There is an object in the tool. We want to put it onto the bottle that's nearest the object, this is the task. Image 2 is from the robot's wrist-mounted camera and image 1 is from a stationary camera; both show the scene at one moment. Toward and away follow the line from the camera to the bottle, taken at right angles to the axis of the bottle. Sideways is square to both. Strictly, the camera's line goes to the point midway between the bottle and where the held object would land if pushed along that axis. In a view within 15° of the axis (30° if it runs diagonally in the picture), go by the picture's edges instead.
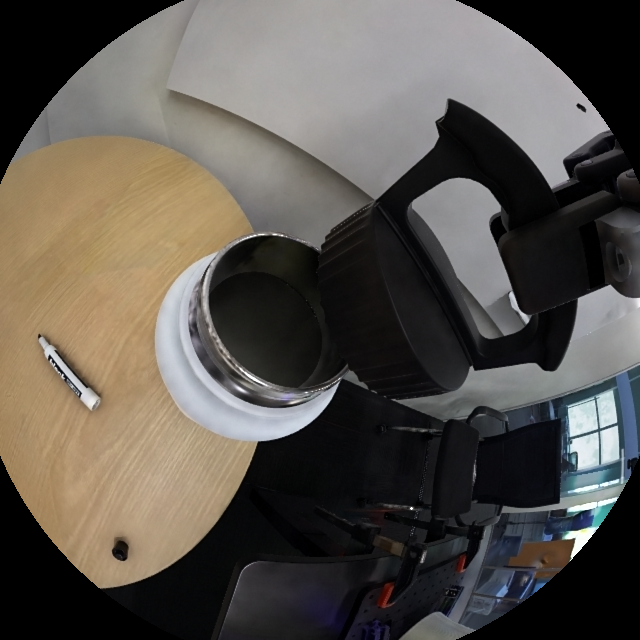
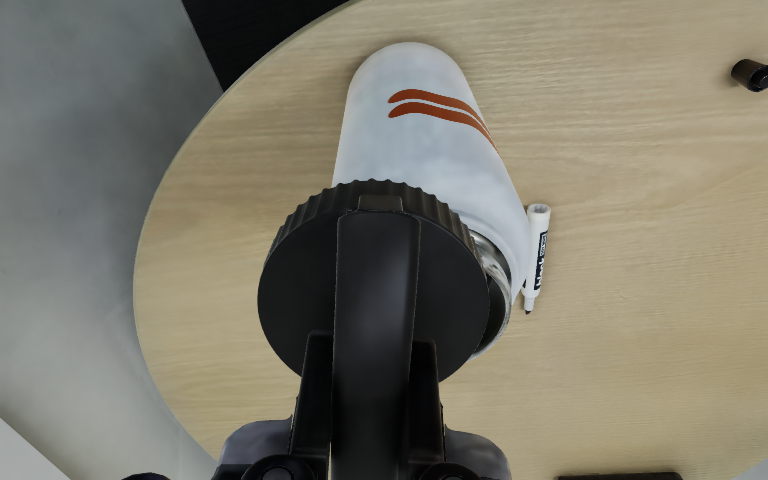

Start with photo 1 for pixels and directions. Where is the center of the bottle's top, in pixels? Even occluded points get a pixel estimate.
(294, 301)

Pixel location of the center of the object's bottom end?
(389, 304)

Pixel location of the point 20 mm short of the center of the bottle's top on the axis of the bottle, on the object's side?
(330, 268)

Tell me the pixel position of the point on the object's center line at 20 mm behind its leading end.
(436, 286)

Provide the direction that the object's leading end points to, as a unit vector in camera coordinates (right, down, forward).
[-0.63, 0.27, 0.73]

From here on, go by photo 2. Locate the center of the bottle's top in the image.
(433, 317)

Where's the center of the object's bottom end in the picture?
(374, 277)

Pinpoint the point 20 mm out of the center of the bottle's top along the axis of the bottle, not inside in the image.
(438, 357)

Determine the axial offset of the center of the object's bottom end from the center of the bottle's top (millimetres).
9.4

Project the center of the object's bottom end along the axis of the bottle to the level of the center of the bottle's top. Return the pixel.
(375, 260)

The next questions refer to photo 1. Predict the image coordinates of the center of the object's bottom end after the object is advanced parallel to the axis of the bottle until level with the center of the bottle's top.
(372, 314)

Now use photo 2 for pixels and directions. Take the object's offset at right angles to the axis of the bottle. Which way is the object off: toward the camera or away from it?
Toward the camera, 27.8 mm.

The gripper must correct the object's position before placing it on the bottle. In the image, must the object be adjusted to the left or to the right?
To the right

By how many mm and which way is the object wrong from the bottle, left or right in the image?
19.5 mm left

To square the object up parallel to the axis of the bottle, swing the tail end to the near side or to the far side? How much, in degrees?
8° to the far side

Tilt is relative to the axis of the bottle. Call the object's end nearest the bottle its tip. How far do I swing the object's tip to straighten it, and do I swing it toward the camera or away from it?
8°, toward the camera

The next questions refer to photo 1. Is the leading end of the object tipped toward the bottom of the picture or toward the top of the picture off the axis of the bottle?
up

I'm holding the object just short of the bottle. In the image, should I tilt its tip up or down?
Down
